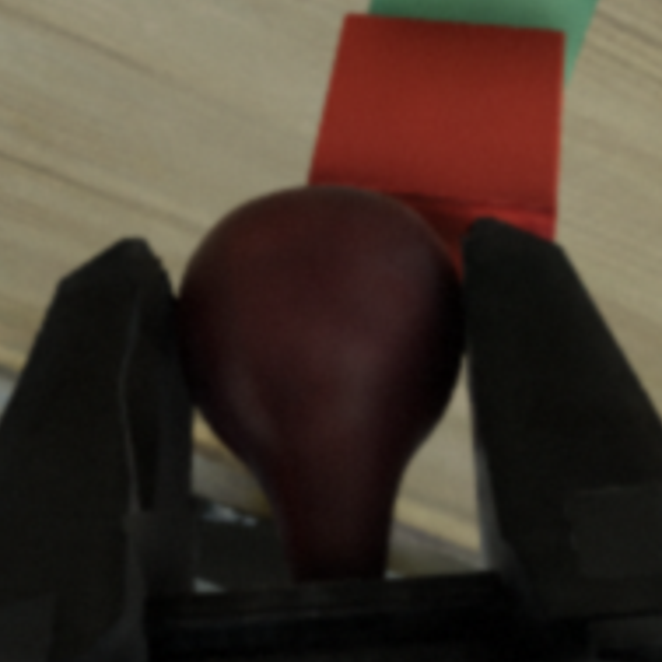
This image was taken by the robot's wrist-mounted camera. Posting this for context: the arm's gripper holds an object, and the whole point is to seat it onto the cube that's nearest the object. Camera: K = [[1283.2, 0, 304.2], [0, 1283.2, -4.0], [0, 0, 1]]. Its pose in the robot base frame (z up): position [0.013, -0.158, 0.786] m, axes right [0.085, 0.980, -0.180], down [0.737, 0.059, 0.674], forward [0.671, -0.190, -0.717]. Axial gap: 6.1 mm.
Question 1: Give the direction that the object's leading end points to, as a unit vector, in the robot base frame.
[-0.03, -0.23, -0.97]
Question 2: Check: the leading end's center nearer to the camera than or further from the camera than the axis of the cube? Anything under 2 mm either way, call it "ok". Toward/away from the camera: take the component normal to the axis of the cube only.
Nearer
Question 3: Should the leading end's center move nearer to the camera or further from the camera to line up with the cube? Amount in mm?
Further, 6.9 mm
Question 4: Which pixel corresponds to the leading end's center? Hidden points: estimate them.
(316, 256)
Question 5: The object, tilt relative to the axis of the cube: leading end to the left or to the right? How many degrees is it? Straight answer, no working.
Left, 13°
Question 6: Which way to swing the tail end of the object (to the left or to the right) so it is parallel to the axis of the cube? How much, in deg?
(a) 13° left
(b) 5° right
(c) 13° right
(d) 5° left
a
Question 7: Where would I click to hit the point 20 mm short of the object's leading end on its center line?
(327, 413)
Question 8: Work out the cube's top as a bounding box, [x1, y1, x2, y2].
[304, 182, 559, 349]
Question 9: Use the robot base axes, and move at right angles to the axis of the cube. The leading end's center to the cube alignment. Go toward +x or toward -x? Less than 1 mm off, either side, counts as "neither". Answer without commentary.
+x
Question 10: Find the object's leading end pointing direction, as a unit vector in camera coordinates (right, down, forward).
[-0.05, -0.69, 0.72]
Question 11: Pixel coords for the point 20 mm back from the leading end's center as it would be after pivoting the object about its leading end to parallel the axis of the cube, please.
(283, 409)
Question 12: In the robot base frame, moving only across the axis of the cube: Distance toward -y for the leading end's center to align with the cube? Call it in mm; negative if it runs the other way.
-12.9
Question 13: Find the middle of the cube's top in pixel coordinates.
(431, 269)
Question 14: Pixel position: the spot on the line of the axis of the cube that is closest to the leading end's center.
(426, 311)
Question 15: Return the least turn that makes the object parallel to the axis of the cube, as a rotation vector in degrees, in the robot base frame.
[13, -2, 0]
